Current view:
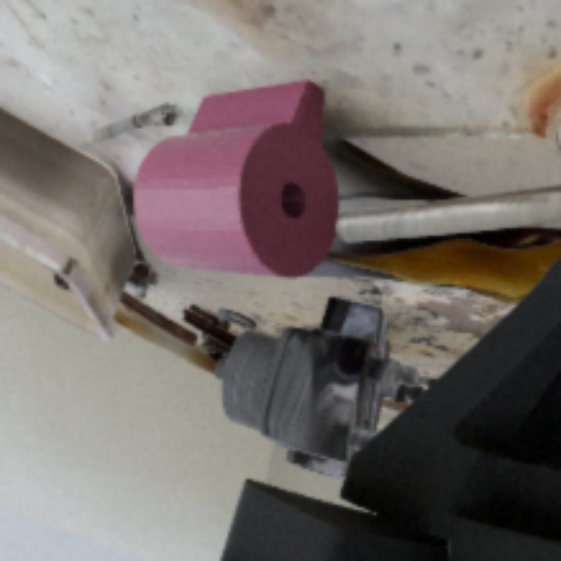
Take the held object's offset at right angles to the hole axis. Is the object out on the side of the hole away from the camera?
No

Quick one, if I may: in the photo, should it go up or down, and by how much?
Up, 7.0 mm

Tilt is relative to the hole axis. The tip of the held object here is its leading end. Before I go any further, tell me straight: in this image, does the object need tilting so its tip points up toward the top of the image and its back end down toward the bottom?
Yes

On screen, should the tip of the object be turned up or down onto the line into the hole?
up
